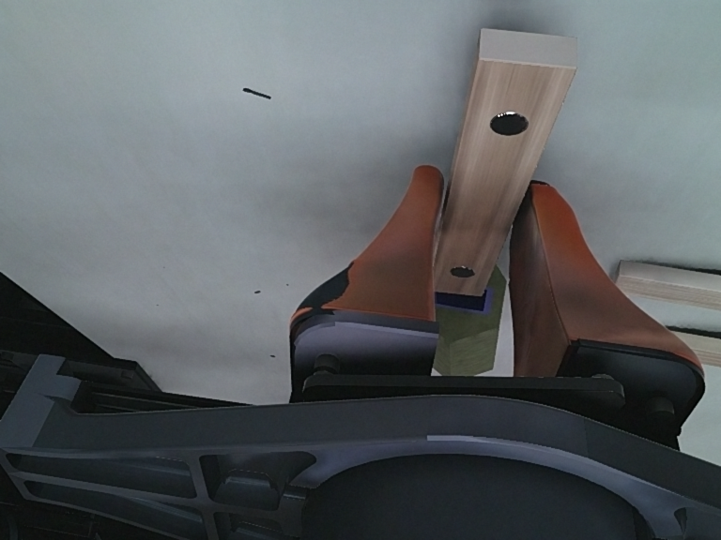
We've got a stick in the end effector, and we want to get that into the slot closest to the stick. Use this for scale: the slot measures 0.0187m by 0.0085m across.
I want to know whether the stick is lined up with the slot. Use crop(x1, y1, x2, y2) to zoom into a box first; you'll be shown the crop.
crop(330, 180, 550, 400)
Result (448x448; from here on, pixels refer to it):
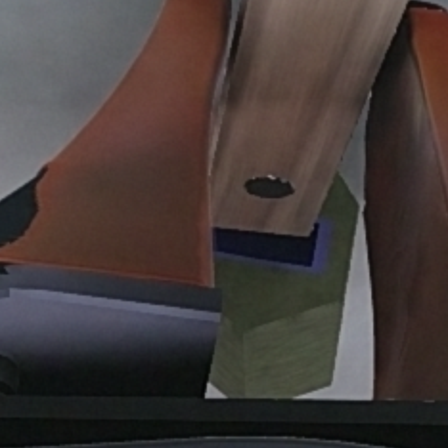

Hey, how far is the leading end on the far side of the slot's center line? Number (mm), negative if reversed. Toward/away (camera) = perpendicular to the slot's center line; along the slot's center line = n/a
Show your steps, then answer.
Leading end at (255, 211), slot at (261, 236)
Gap along the axis ≈ 20.4 mm
Pushed straight in, it lands at (255, 258)
Its miss has a component of 22.0 px closer to the camera
Scale that way ≈ 5.33 px/mm
Offset = 22.0 / 5.33 = 4.1 mm
So: -4.1

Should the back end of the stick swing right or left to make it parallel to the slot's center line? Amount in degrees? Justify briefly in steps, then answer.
Leading end at (255, 211)
50 mm back along its center line: (301, 59)
If it were straight, that would be at (252, 54)
The difference has a component of 49.0 px right
At about 7.95 px/mm, that's 49.0 / 7.95 = 6.2 mm
Its back end leans asin(6.2 / 50) = 7° that way, so its leading end points left
So: left, 7°

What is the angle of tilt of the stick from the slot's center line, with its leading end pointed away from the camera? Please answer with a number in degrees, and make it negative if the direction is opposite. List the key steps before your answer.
Leading end at (255, 211)
50 mm back along its center line: (301, 59)
If it were straight, that would be at (252, 54)
The difference has a component of 4.3 px closer to the camera
At about 6.8 px/mm, that's 4.3 / 6.8 = 0.6 mm
Its back end leans asin(0.6 / 50) = 1° that way, so its leading end points farther from the camera
So: 1

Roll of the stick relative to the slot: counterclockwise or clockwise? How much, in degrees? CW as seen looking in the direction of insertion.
counterclockwise, 6°

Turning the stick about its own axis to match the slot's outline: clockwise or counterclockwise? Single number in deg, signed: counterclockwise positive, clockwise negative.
-6

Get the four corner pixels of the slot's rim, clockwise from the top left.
(213, 206), (319, 223), (311, 267), (204, 249)

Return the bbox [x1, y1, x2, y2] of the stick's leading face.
[197, 184, 311, 238]

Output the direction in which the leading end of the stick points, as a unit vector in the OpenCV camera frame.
[0.01, 0.41, 0.91]

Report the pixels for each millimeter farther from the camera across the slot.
5.3
